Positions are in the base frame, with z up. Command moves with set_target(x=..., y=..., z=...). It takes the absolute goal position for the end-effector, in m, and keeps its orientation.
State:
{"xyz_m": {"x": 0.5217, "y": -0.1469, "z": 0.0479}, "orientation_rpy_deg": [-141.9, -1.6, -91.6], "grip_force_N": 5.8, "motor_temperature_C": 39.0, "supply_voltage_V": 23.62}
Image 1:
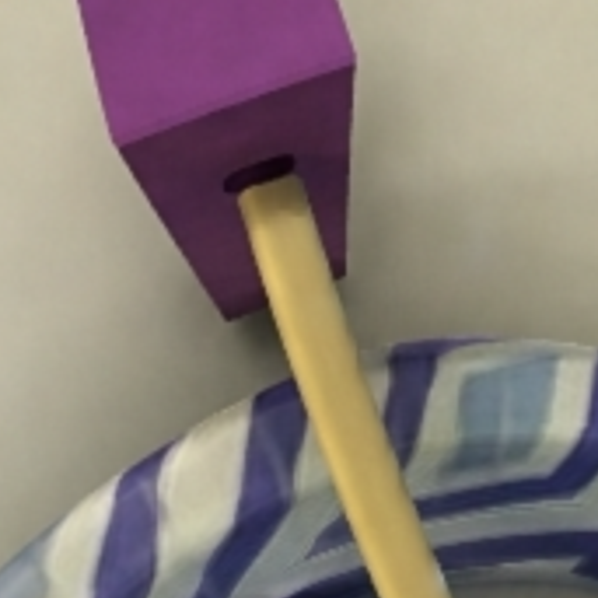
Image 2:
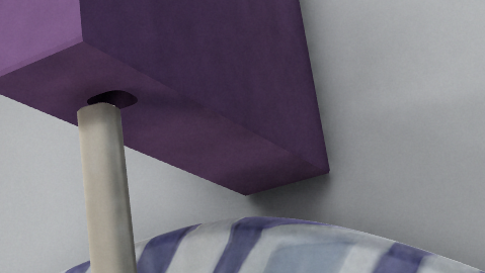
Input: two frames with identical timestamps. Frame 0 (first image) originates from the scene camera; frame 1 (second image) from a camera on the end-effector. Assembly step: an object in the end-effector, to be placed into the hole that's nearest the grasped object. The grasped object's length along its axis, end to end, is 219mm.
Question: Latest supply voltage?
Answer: 23.62 V
